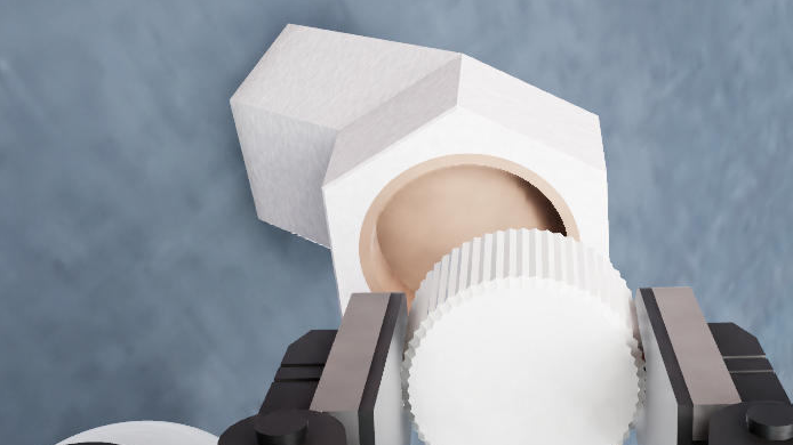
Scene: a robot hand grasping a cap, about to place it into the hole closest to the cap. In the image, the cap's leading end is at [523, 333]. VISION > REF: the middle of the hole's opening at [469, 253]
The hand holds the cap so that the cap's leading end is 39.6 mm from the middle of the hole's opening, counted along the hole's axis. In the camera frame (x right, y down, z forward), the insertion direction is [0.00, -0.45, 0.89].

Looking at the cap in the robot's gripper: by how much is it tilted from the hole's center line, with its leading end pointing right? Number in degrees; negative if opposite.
1

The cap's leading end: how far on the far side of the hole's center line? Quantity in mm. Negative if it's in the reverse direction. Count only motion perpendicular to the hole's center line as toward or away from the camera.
-11

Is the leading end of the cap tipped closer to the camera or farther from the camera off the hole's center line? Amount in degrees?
Farther, 5 degrees

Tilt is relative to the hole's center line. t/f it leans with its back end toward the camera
true

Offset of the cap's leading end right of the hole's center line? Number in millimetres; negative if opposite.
8

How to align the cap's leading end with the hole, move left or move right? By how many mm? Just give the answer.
Left, 8 mm

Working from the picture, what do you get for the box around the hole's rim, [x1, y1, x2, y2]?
[371, 165, 568, 334]

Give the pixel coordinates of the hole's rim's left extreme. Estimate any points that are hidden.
[370, 250]

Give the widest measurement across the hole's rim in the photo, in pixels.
198 px

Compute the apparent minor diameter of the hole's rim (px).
169 px

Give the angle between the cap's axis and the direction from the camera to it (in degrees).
30 degrees

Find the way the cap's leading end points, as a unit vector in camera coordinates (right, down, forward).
[0.00, -0.38, 0.93]

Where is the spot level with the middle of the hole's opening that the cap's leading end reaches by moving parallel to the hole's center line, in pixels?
[522, 194]
